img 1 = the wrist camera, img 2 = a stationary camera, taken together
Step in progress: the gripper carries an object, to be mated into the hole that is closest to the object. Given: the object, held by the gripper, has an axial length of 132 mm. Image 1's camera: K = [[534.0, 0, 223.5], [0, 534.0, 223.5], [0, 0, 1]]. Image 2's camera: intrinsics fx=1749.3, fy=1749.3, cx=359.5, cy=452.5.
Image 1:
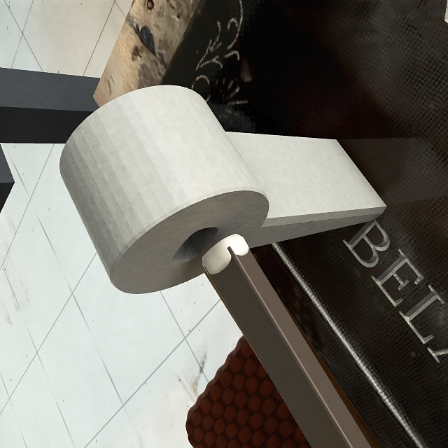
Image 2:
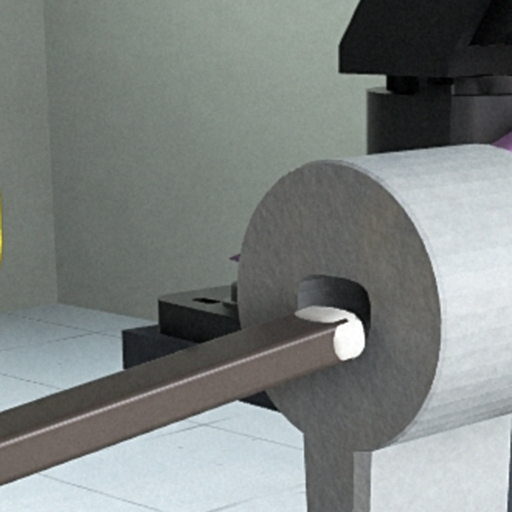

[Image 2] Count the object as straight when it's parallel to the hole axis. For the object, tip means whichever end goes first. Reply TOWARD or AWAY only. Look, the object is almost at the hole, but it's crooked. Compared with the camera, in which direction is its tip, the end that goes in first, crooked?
TOWARD

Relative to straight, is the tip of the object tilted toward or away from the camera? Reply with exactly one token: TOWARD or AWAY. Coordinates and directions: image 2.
TOWARD

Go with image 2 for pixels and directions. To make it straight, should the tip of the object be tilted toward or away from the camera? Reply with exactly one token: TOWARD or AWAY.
AWAY

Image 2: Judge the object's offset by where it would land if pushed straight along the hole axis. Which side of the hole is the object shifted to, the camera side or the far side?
The camera side, 4 mm.

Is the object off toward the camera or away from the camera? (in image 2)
toward the camera

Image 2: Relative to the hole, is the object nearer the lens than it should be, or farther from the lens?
Nearer

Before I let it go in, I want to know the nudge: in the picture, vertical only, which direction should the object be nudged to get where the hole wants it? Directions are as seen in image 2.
Up

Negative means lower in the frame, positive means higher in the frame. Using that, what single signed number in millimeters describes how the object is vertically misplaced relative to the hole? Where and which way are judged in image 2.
-2 mm

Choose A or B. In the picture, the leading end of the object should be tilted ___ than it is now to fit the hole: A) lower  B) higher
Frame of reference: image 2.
A
